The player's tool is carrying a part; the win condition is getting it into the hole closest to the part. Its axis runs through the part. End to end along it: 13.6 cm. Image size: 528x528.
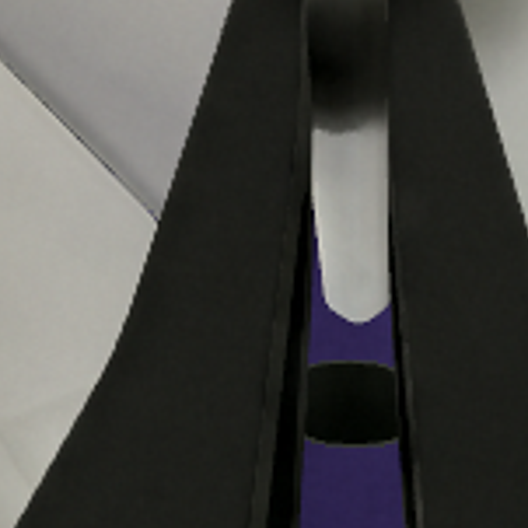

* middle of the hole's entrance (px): (351, 402)
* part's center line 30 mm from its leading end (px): (352, 122)
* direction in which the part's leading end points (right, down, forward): [-0.01, 0.62, 0.79]
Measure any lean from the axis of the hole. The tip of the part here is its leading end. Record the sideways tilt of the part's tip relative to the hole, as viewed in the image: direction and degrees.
Right, 3°
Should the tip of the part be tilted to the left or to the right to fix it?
The tip should be tilted to the left.
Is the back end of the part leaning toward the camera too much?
Yes
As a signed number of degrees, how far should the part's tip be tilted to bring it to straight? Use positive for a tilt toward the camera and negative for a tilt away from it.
+21°
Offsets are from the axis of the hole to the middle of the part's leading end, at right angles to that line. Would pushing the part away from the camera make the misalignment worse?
No
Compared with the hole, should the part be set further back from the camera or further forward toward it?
Further back
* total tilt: 21°
